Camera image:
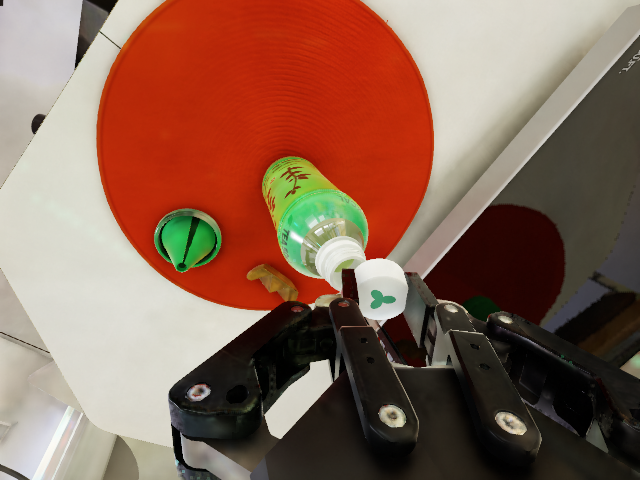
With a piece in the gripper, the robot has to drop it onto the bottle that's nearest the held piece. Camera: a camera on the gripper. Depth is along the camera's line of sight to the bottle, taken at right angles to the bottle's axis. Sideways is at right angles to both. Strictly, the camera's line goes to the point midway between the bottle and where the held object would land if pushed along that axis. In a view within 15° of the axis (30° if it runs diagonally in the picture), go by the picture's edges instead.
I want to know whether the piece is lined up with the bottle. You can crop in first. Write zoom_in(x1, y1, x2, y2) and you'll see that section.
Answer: zoom_in(310, 190, 430, 310)
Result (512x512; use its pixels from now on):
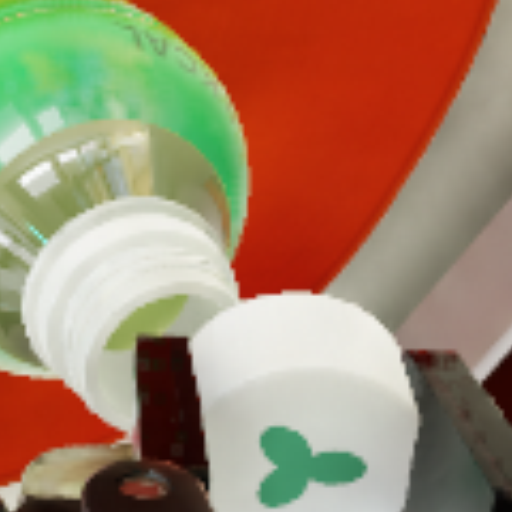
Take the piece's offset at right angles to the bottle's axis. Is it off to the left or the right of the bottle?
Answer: right
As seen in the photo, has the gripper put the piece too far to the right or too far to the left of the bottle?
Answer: It has put it too far to the right.
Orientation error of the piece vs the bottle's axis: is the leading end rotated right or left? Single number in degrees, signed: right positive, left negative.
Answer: 17
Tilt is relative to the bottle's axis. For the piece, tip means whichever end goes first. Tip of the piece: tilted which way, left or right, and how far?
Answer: 17° to the right
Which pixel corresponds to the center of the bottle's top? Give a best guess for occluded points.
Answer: (170, 361)
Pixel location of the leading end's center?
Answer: (287, 385)
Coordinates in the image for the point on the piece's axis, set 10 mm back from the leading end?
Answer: (297, 434)
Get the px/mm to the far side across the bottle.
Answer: 5.7
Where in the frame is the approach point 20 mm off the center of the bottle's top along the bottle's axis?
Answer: (224, 444)
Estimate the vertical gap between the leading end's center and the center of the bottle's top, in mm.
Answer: 13.3
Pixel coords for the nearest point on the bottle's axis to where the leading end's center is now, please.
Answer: (205, 414)
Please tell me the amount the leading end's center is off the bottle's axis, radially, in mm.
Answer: 11.7
